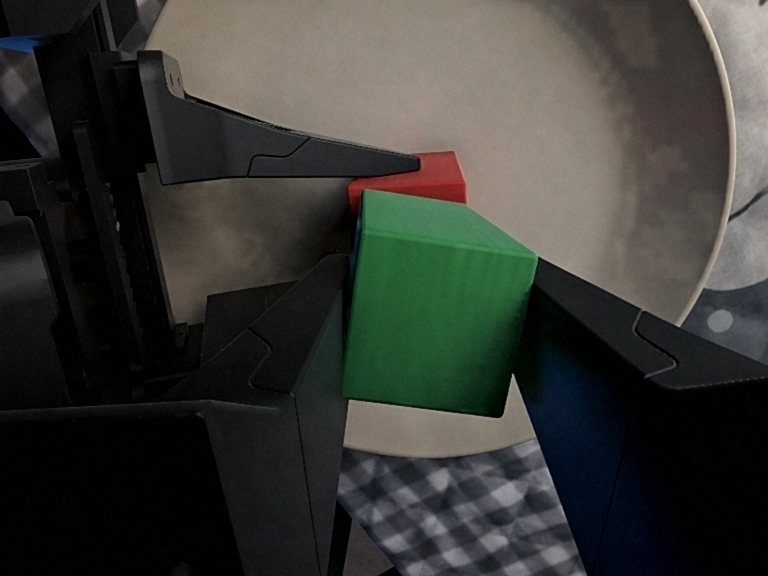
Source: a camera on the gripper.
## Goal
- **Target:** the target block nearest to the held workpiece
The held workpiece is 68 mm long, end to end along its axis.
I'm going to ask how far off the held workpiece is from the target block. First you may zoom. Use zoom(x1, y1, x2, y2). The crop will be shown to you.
zoom(180, 100, 600, 520)
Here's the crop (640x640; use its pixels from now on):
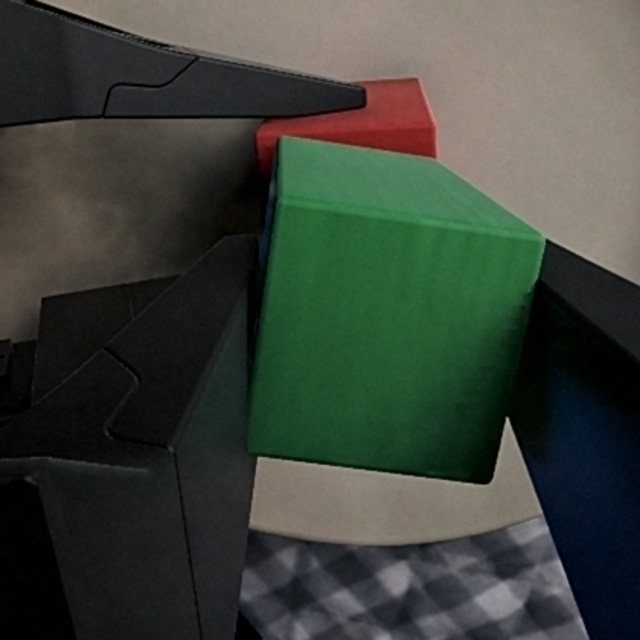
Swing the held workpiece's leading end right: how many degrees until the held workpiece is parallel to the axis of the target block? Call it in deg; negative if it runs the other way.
5
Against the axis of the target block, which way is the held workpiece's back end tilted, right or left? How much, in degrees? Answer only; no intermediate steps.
right, 5 degrees
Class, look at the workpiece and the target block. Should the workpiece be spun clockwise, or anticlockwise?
anticlockwise
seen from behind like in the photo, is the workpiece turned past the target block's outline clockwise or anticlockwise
clockwise
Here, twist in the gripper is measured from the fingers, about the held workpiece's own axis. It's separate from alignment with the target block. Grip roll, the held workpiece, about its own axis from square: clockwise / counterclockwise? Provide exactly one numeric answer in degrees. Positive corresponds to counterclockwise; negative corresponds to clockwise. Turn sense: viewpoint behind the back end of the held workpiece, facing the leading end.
-11
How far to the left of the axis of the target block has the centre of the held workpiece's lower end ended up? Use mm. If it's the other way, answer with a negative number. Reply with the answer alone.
0.5
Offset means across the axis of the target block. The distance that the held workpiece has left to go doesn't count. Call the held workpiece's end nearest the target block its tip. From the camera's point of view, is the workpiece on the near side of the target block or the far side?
The far side.
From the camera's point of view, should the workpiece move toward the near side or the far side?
Toward the near side.
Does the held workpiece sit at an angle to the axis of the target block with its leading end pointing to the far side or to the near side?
far side
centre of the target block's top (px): (348, 216)
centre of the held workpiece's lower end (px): (344, 226)
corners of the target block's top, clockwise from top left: (251, 132), (436, 121), (440, 297), (267, 303)
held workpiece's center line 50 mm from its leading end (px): (372, 302)
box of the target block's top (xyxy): [251, 121, 440, 303]
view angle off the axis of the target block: 17 degrees
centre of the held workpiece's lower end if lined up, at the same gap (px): (347, 222)
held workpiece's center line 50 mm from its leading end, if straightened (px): (327, 344)
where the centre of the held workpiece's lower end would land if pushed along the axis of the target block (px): (345, 219)
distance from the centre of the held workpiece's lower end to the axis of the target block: 0.8 mm
